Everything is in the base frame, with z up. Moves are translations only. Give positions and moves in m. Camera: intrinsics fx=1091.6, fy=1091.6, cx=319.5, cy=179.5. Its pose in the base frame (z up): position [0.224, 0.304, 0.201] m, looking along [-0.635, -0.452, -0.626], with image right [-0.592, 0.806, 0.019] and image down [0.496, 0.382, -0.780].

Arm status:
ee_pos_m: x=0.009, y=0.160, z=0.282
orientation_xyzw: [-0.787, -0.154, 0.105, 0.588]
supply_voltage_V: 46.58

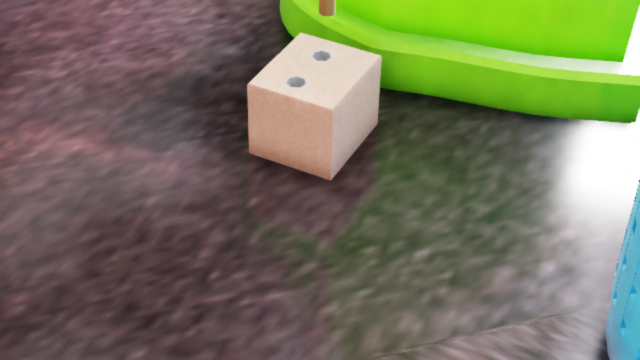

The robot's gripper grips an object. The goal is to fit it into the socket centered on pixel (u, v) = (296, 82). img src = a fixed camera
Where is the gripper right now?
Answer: x=0.009, y=0.160, z=0.282

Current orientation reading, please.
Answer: [-0.787, -0.154, 0.105, 0.588]

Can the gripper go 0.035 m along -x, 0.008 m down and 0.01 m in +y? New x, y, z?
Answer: x=-0.026, y=0.170, z=0.274

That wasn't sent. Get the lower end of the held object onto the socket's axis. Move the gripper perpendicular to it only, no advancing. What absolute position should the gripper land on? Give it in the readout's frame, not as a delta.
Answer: x=0.015, y=0.155, z=0.282
